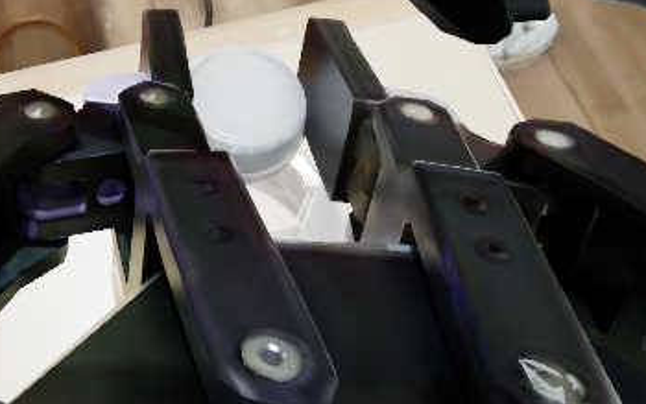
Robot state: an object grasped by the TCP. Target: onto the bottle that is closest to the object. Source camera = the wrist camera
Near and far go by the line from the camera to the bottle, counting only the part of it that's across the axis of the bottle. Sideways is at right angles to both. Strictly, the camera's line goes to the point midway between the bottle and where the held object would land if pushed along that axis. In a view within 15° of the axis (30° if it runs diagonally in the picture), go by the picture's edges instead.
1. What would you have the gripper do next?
Tilt the object's tail end 7.6 deg toward the viewer, pivoting on its leading end. Shift the object 9.1 mm to the right and 9.9 mm toward the viewer. Then slide it straight on.

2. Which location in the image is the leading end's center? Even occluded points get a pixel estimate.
x=232, y=122

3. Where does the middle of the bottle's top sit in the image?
x=257, y=184

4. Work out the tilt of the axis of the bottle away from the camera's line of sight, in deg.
20.9

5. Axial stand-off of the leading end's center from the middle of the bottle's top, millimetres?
4.2 mm

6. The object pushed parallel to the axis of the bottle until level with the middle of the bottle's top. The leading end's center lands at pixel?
x=230, y=130
